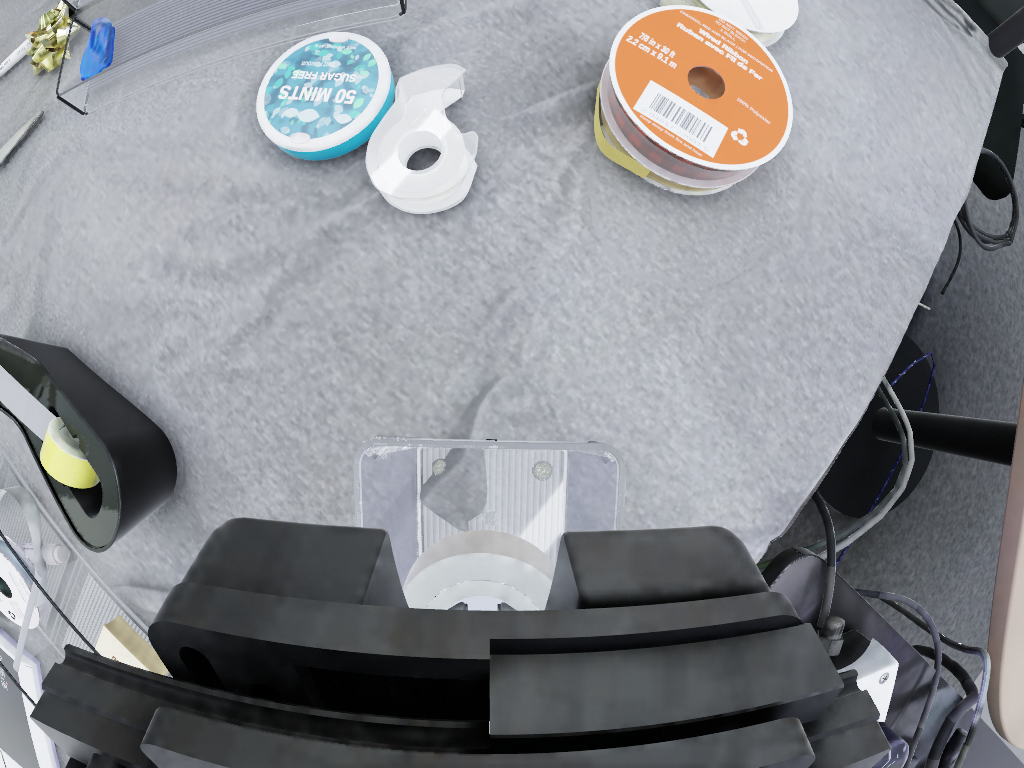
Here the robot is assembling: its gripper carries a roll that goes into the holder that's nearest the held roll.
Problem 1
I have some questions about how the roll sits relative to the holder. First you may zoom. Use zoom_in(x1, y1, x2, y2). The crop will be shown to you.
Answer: zoom_in(300, 310, 720, 730)
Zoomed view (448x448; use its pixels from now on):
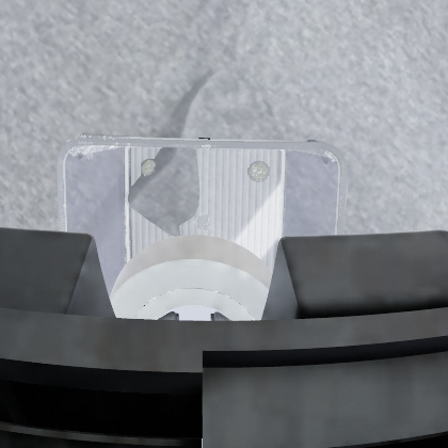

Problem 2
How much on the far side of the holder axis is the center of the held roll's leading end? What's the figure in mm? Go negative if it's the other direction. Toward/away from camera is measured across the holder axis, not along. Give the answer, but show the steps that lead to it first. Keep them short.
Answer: Leading end at [196, 312], holder at [199, 280]
Gap along the axis ≈ 24.7 mm
Pushed straight in, it lands at [199, 281]
Its miss has a component of 1.3 px farther from the camera
Scale that way ≈ 2.56 px/mm
Offset = 1.3 / 2.56 = 0.5 mm
Final answer: 0.5

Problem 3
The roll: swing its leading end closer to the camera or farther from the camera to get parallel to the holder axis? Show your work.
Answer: If it were straight, the roll would be seen about 26° from end-on
It's seen about 30° from end-on
Its back end leans 30 - 26 = 4° farther from the camera, so its leading end points closer to the camera
Final answer: farther
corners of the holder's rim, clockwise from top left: [62, 143], [341, 148], [323, 388], [76, 383]
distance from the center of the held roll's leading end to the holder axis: 0.5 mm
